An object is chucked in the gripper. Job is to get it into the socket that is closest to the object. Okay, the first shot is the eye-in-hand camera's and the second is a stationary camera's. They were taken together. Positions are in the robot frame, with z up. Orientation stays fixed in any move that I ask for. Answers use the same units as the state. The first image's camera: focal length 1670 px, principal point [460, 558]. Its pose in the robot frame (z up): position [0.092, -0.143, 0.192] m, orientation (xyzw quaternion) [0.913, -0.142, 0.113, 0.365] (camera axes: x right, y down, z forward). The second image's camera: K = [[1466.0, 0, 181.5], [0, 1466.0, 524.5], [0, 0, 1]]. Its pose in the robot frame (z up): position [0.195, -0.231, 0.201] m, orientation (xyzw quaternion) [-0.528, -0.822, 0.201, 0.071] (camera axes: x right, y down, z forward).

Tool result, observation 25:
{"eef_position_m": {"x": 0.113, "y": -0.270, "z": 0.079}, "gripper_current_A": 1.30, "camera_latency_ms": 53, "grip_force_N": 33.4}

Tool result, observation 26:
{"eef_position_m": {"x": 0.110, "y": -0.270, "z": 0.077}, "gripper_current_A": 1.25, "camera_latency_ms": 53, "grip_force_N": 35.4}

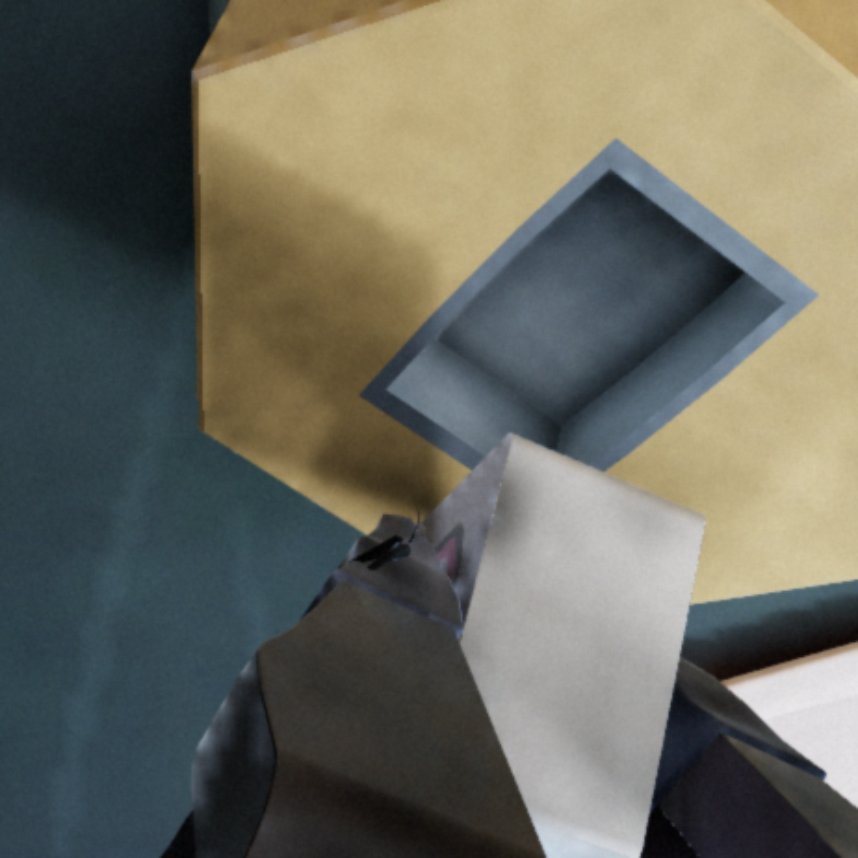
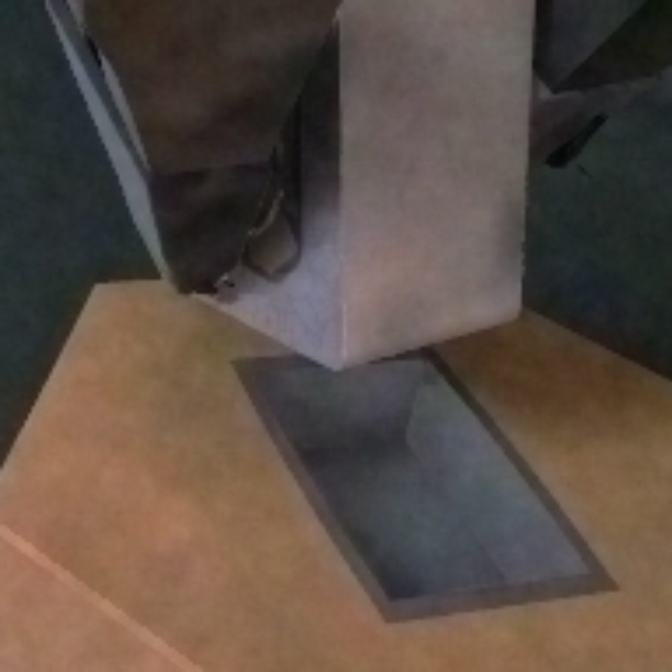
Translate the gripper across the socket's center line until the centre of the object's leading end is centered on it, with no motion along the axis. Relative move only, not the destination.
{"x": 0.004, "y": 0.014, "z": 0.002}
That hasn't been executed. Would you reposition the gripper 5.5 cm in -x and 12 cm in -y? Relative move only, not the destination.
{"x": -0.055, "y": -0.120, "z": 0.000}
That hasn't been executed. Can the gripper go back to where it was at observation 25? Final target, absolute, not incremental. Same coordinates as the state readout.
{"x": 0.113, "y": -0.270, "z": 0.079}
